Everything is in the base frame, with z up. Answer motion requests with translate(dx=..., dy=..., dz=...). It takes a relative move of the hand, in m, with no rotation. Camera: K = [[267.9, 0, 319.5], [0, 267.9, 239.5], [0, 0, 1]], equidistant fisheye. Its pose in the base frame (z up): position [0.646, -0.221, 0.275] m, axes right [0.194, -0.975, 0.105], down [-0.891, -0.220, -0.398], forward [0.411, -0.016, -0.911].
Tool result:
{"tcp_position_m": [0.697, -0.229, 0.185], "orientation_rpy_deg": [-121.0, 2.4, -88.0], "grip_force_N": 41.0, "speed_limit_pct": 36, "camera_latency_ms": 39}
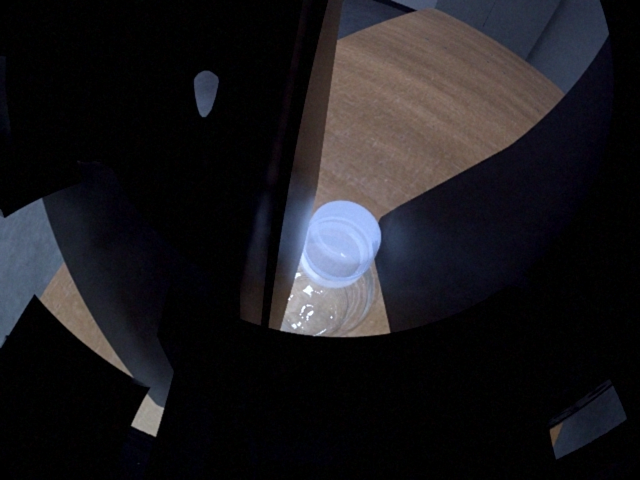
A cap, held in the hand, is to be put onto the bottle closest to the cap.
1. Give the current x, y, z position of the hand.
[0.697, -0.229, 0.185]

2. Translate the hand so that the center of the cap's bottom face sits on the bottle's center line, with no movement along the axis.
translate(dx=0.000, dy=0.001, dz=0.000)

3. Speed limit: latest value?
36%
